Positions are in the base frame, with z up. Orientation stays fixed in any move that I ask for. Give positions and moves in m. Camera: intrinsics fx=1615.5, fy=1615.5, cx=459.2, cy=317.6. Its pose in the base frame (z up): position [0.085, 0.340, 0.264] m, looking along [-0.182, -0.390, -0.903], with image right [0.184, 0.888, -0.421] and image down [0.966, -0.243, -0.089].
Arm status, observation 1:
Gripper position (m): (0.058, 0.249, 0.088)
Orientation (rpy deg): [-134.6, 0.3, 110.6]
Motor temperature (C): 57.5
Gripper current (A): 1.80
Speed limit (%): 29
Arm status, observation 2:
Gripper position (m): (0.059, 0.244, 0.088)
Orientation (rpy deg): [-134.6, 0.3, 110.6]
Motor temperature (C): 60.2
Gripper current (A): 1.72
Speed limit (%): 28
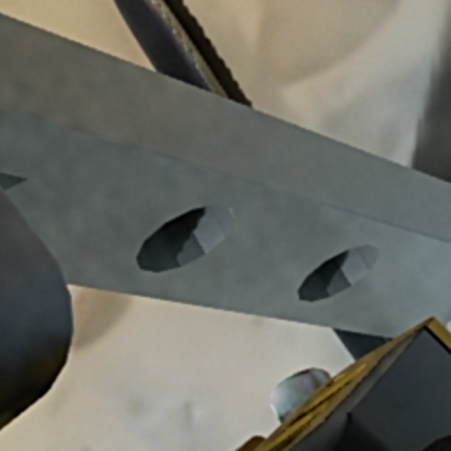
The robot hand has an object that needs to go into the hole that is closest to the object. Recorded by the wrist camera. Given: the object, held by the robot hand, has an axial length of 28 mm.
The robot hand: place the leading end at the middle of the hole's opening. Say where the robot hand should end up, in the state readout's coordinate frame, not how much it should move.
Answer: (0.037, 0.232, 0.089)
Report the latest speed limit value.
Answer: 28%
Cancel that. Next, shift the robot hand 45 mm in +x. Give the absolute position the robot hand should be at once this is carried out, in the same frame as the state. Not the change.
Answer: (0.104, 0.244, 0.088)
